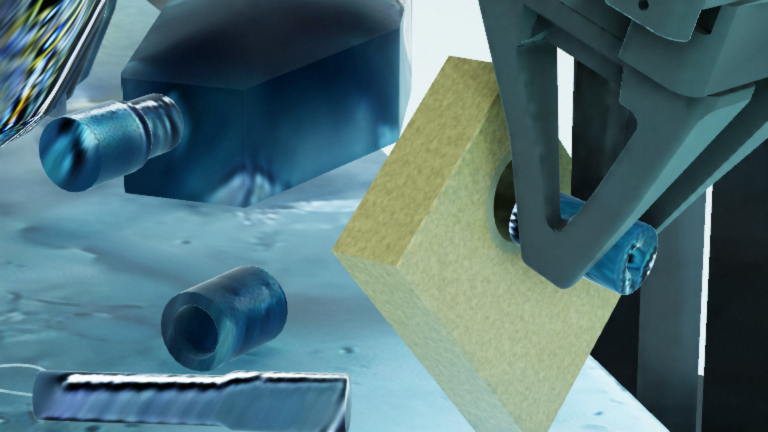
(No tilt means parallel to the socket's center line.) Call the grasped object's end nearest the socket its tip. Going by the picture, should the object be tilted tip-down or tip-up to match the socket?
tip-down
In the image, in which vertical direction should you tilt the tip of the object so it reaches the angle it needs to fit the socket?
Down
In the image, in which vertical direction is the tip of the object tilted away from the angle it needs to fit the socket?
Up
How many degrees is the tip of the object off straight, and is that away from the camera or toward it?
2.3°, toward the camera
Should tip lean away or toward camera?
away
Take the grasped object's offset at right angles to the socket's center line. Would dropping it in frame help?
No
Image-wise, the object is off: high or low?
Low
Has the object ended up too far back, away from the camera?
Yes
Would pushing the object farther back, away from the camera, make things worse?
Yes
